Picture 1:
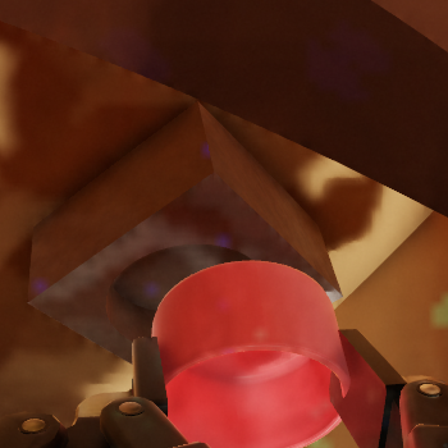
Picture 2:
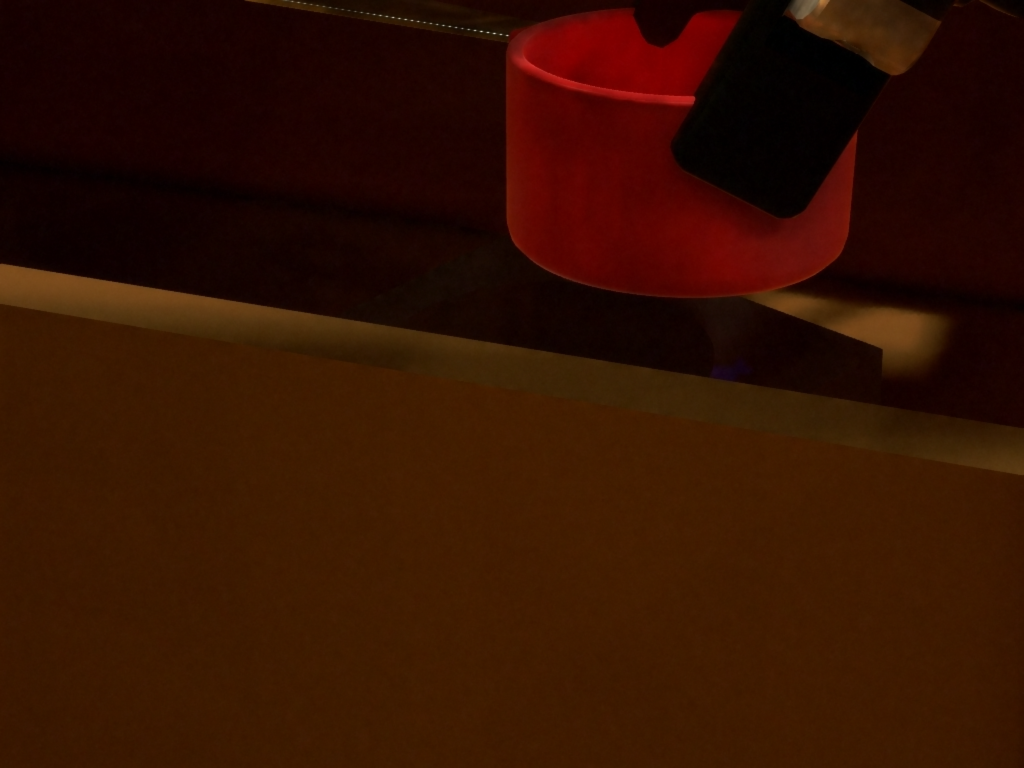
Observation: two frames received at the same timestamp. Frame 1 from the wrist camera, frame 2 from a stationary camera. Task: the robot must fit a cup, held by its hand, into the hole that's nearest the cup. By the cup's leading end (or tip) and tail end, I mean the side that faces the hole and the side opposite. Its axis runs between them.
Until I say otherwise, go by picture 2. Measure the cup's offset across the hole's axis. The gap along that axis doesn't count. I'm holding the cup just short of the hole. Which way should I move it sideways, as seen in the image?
Left.

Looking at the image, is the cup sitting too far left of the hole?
No

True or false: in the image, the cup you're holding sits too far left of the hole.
False

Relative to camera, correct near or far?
Far

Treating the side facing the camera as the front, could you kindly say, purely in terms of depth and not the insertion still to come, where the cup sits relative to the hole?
In front of it

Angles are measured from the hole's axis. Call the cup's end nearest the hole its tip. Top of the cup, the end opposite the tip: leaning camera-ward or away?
Away

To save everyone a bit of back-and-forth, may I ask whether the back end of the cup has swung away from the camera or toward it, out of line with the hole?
Away

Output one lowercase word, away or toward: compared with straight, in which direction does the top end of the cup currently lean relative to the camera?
away

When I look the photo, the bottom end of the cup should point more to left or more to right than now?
right

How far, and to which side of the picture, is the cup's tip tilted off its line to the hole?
3° to the left

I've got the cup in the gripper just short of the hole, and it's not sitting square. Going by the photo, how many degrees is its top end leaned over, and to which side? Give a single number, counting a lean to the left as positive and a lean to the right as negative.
-3°
